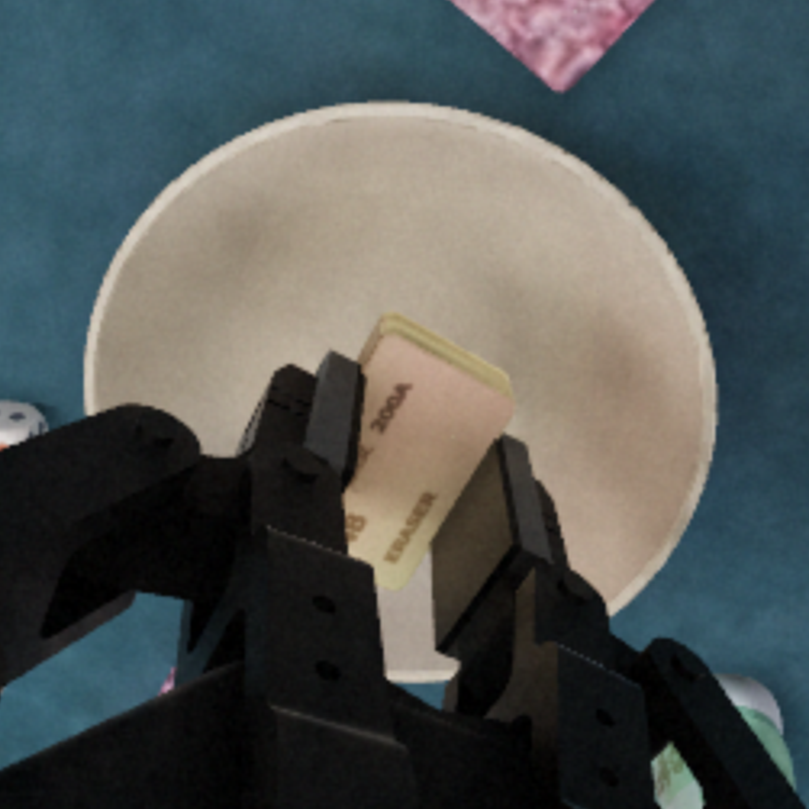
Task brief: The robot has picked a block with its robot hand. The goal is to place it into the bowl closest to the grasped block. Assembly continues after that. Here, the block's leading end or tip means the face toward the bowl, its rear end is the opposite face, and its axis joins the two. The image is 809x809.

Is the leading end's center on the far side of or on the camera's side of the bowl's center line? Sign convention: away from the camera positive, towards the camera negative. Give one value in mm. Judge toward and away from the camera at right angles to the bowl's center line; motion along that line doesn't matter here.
0.2
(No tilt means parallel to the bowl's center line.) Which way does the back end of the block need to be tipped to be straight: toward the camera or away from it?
The back end needs to be tipped away from the camera.
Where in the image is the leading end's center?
(393, 439)
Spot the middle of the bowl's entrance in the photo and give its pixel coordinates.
(391, 431)
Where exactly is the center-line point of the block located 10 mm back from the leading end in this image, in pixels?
(393, 464)
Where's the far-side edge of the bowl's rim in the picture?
(338, 666)
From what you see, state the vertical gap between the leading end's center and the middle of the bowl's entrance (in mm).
2.4
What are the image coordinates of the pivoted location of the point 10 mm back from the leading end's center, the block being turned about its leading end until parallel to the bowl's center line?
(387, 466)
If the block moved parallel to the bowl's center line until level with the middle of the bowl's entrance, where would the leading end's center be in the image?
(394, 433)
